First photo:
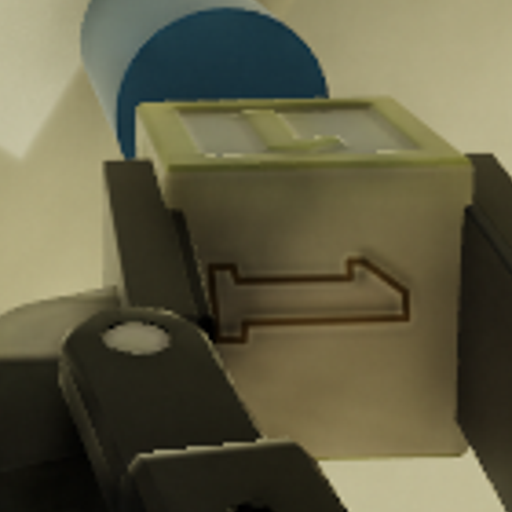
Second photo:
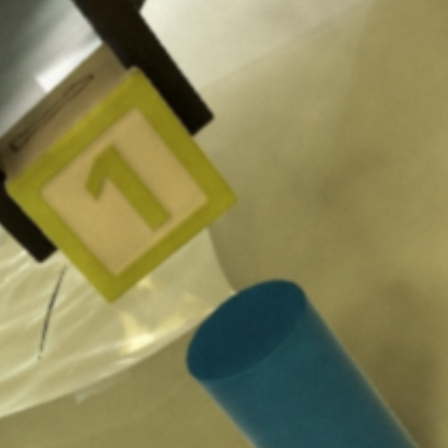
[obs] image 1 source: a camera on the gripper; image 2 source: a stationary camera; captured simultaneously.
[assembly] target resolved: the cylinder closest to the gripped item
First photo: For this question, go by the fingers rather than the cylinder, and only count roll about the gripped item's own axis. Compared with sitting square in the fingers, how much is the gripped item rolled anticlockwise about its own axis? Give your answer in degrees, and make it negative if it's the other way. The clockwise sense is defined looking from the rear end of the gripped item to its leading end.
1
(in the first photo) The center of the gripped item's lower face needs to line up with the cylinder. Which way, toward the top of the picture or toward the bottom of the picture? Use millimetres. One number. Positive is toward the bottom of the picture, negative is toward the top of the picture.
-5.7
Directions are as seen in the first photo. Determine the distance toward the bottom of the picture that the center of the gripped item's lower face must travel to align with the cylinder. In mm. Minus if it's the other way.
-5.7
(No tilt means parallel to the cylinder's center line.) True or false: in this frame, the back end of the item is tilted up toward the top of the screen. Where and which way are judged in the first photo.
True
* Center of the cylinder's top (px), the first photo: (223, 115)
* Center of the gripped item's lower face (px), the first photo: (266, 228)
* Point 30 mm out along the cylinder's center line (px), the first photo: (266, 172)
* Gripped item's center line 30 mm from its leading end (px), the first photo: (321, 310)
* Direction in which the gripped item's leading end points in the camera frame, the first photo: [0.01, -0.21, 0.98]
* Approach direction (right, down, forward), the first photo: [-0.01, -0.24, 0.97]
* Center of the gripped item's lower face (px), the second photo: (155, 228)
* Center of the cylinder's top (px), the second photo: (242, 328)
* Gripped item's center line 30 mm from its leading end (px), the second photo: (57, 110)
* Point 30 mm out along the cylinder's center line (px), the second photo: (162, 229)
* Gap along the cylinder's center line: 33.6 mm
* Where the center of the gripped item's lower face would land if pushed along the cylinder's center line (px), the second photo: (247, 342)
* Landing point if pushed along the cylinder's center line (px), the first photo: (217, 156)
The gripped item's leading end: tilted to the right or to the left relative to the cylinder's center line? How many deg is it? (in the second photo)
Right, 1°
